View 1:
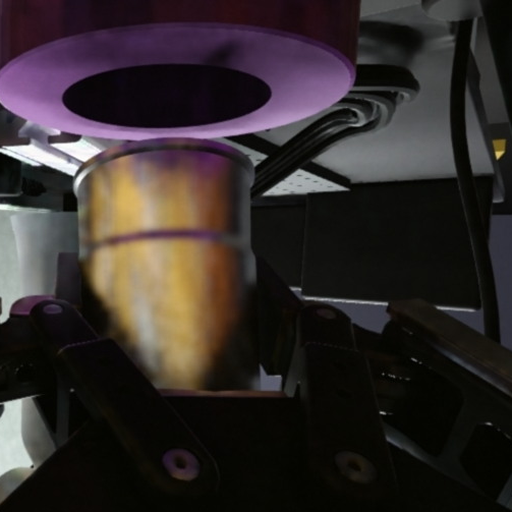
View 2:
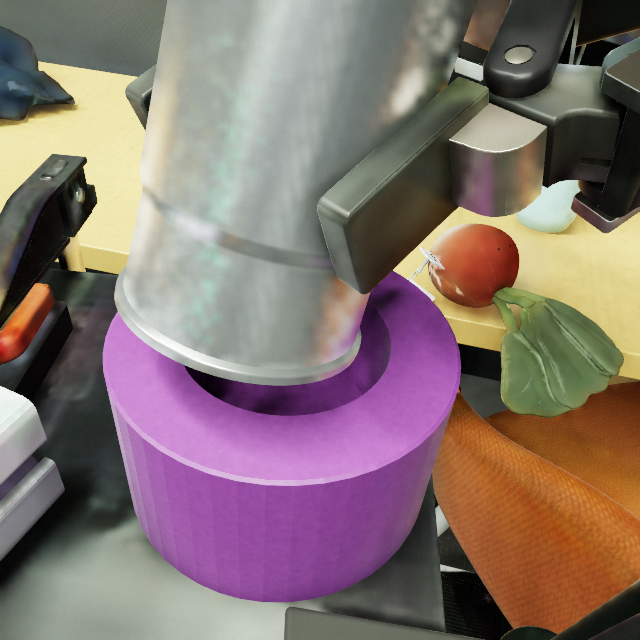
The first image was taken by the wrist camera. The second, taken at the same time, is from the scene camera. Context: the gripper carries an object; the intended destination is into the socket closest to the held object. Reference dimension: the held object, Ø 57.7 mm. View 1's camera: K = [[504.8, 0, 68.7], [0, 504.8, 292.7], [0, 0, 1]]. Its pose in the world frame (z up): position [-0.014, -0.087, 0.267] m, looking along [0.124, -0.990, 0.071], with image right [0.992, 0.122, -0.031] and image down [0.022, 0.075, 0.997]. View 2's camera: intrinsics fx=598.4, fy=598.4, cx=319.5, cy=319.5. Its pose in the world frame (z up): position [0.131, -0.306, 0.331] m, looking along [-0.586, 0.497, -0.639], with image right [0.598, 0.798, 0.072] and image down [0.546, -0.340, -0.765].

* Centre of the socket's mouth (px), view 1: [162, 102]
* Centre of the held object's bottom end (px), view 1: [161, 182]
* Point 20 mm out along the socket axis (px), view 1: [159, 172]
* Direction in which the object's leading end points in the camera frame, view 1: [0.02, -0.98, 0.22]
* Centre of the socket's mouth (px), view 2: [286, 335]
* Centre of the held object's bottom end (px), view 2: [242, 310]
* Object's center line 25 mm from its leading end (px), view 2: [268, 212]
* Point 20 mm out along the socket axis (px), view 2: [288, 276]
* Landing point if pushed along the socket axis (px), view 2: [243, 371]
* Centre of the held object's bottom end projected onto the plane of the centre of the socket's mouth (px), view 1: [163, 119]
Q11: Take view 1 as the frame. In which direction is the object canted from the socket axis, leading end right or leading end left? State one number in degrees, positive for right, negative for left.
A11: -3
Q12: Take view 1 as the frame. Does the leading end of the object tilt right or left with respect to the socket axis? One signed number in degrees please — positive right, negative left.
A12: -3
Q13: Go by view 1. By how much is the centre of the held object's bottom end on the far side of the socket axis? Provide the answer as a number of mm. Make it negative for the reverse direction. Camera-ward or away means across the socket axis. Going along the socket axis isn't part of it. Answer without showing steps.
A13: +18.1
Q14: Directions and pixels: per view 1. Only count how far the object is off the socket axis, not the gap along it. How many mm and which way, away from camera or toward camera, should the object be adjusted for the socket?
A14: 18.1 mm toward the camera.
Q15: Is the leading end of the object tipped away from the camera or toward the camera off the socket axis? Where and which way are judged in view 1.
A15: Away
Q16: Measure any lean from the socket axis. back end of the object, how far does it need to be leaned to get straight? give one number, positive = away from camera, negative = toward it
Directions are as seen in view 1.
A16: +16°
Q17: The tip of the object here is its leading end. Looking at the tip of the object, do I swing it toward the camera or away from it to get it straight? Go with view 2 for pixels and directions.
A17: Away
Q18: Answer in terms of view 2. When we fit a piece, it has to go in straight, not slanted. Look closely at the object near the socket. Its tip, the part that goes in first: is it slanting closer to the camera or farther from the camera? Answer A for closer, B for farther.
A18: A
